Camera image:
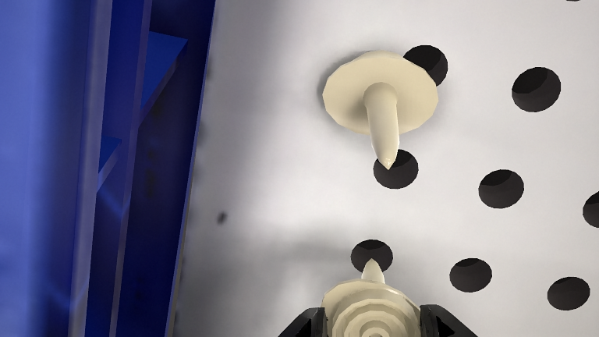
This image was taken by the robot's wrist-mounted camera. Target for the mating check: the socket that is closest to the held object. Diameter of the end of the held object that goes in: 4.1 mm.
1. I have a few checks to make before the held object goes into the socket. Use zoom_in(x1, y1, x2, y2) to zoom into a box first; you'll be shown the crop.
zoom_in(290, 167, 460, 337)
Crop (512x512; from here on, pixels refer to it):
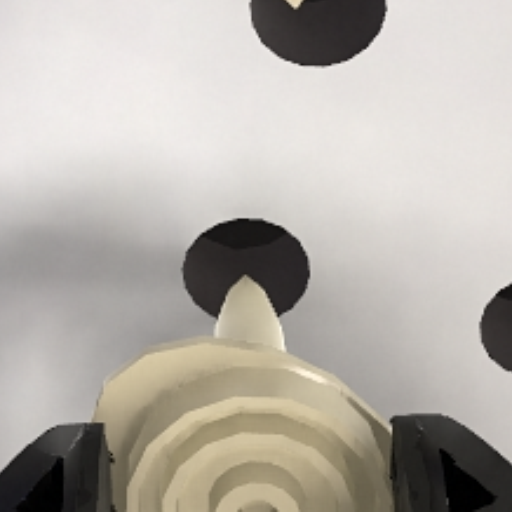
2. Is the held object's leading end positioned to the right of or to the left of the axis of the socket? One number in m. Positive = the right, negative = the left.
-0.0001
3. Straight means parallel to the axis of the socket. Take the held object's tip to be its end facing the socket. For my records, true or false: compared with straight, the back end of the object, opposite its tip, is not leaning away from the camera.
True
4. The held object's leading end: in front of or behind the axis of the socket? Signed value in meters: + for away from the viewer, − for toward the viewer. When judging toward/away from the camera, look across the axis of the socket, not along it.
0.0000
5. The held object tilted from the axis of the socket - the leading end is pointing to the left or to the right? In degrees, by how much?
0°
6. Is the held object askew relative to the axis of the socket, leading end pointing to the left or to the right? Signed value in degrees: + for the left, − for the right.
0
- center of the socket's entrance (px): (246, 271)
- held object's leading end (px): (245, 274)
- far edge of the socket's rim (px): (249, 324)
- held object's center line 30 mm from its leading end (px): (254, 455)
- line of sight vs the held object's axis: 24°
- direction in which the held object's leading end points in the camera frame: [0.08, -0.28, 0.96]
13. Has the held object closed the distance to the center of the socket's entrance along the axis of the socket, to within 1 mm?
yes
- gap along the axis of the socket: 0.0004 m
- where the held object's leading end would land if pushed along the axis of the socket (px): (245, 271)
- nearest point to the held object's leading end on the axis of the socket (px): (246, 275)
